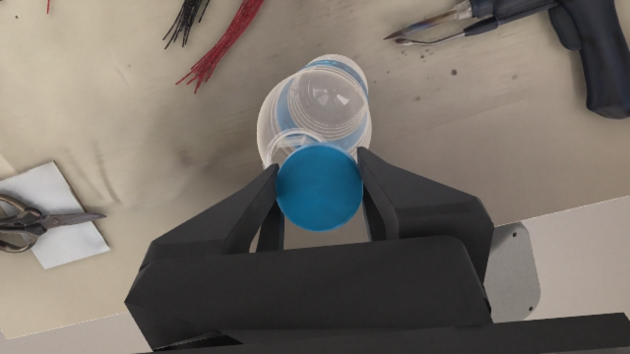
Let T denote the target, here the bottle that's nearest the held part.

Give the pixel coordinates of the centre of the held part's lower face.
(320, 183)

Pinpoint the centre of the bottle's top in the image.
(294, 172)

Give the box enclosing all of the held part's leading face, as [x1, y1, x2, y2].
[279, 142, 361, 222]

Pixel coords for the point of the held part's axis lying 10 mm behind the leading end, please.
(319, 188)

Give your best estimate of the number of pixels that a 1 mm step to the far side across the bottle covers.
2.3

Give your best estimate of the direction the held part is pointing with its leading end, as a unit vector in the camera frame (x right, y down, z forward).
[0.06, -0.17, 0.98]

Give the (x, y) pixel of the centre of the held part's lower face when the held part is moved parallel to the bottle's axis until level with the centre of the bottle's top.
(321, 177)

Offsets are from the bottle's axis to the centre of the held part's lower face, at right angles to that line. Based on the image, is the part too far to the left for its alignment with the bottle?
No

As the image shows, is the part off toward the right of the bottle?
Yes

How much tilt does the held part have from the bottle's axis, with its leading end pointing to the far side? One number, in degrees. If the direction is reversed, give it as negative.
12

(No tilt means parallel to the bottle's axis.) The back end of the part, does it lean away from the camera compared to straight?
No
